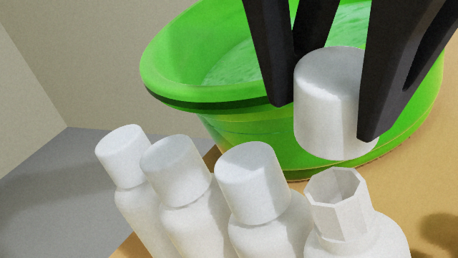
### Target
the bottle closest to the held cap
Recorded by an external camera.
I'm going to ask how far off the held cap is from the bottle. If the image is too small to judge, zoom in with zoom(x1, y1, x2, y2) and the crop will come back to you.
zoom(238, 38, 458, 258)
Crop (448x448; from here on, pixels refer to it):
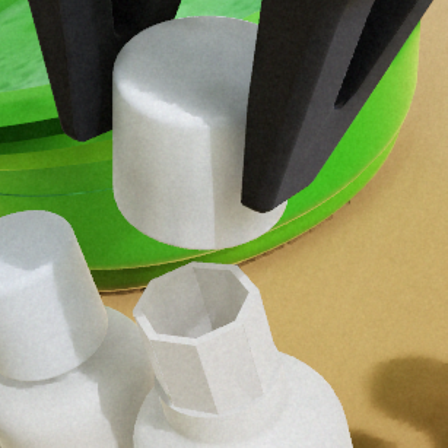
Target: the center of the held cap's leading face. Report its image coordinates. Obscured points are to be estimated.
(198, 189)
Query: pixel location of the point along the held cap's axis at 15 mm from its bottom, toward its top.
(204, 109)
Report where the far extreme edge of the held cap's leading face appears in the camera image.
(185, 135)
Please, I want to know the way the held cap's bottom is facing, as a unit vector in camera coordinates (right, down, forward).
[0.11, 0.73, 0.67]
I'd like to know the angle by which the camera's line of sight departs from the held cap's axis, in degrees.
47
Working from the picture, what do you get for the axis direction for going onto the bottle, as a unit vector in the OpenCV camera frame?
[0.35, 0.81, 0.48]
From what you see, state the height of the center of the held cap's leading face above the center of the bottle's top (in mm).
19.4
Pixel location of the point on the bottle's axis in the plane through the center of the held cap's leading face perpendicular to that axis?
(162, 204)
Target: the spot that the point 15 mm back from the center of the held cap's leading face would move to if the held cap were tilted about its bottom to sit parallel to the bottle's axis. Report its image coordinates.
(173, 103)
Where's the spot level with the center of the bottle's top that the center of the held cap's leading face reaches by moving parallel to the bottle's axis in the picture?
(228, 288)
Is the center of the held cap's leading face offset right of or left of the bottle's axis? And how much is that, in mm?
5.7 mm right
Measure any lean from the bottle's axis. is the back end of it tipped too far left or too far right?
right
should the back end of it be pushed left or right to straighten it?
left
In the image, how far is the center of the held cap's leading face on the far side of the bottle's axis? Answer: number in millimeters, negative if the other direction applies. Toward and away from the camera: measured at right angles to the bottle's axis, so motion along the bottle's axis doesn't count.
0.9
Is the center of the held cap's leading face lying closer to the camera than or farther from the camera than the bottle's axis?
Farther
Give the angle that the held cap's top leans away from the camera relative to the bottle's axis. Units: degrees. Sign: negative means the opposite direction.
-12
